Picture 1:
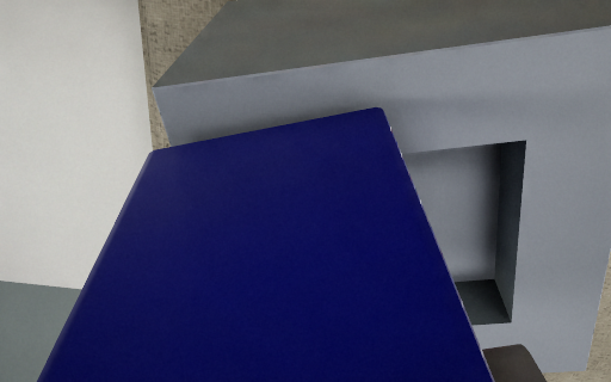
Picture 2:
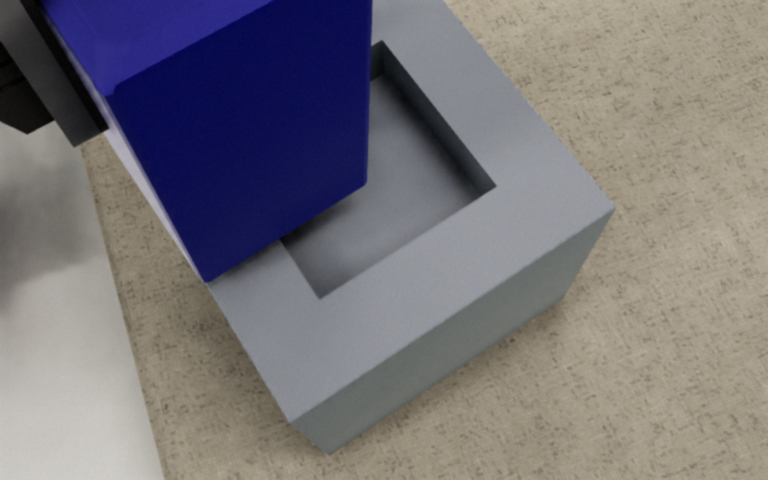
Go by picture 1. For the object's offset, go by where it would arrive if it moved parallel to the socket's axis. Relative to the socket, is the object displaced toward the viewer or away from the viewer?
Toward the viewer

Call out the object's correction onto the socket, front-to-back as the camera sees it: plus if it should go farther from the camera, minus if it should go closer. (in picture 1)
+11.4 mm

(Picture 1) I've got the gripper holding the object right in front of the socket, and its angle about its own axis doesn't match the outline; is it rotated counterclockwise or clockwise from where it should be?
It's rotated 2° counterclockwise from where it should be.

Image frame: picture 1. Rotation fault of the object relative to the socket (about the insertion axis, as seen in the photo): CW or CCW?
CCW

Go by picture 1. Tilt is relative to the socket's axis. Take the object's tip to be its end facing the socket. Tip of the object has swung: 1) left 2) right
1

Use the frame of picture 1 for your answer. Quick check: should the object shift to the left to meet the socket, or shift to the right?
It should shift to the right.

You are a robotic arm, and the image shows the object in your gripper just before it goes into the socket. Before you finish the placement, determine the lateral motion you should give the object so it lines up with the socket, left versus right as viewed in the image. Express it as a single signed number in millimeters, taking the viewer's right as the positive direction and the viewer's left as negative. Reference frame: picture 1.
+24.1 mm

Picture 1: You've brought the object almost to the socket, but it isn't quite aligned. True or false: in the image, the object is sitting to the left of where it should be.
True
